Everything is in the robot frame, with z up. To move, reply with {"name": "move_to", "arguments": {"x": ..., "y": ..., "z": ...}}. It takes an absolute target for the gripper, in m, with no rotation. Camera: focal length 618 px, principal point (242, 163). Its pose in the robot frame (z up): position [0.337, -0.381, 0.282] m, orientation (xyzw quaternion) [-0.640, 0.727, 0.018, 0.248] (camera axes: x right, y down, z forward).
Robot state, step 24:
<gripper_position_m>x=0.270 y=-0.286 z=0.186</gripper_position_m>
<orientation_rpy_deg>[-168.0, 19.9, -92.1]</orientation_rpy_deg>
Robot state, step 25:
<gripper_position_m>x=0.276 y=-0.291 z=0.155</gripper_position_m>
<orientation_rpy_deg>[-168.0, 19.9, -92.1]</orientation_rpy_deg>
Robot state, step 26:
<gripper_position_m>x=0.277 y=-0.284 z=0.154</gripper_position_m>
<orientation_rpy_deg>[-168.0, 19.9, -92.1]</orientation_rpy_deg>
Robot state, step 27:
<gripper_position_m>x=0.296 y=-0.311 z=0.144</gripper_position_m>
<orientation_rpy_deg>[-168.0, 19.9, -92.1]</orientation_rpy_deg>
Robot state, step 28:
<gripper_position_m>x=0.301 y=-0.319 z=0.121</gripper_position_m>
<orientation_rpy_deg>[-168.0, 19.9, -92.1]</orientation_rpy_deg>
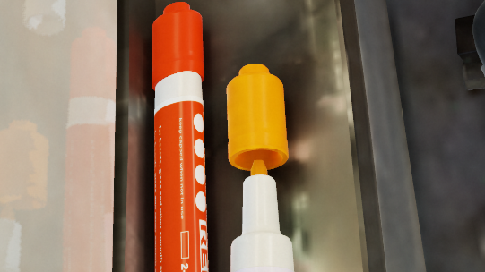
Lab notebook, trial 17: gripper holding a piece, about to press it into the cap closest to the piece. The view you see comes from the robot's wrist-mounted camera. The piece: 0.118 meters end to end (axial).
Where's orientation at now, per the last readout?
[-168.0, 19.9, -92.1]
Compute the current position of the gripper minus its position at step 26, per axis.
x=0.024 y=-0.035 z=-0.033
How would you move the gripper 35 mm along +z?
{"name": "move_to", "arguments": {"x": 0.301, "y": -0.319, "z": 0.156}}
